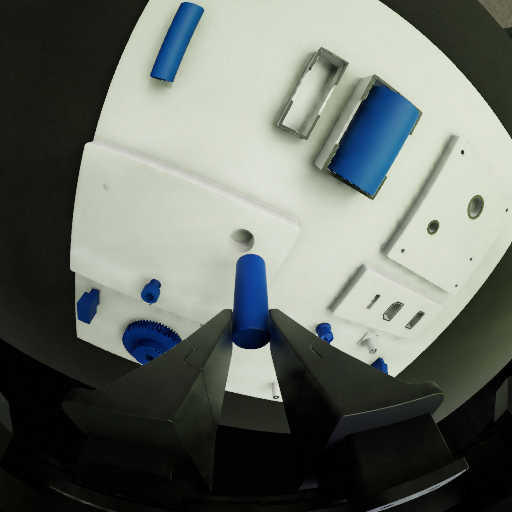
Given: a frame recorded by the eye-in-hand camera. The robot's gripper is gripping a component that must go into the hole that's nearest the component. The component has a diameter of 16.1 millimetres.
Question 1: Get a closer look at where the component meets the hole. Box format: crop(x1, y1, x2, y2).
crop(160, 190, 330, 360)
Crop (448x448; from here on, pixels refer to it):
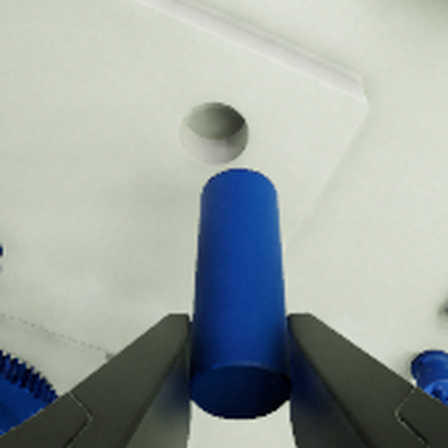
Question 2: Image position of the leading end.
[239, 197]
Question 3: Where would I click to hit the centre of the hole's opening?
[213, 134]
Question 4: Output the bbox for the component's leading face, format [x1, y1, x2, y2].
[200, 166, 278, 227]
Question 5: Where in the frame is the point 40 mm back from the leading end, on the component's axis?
[239, 348]
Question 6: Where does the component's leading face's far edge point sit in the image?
[237, 227]
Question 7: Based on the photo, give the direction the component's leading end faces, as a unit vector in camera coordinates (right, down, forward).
[-0.02, -0.59, 0.81]
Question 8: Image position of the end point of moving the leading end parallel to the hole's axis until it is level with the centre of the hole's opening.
[239, 140]
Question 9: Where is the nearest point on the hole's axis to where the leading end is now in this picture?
[209, 191]
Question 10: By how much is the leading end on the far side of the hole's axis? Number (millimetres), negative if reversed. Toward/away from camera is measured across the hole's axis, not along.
+1.3
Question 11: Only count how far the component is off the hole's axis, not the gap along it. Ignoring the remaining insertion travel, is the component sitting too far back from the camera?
Yes.
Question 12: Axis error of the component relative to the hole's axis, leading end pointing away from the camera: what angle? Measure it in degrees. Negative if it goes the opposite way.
-6.4
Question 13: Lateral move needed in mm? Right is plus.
-6.2 mm
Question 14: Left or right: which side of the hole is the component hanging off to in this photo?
right
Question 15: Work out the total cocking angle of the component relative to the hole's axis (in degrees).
6.4°
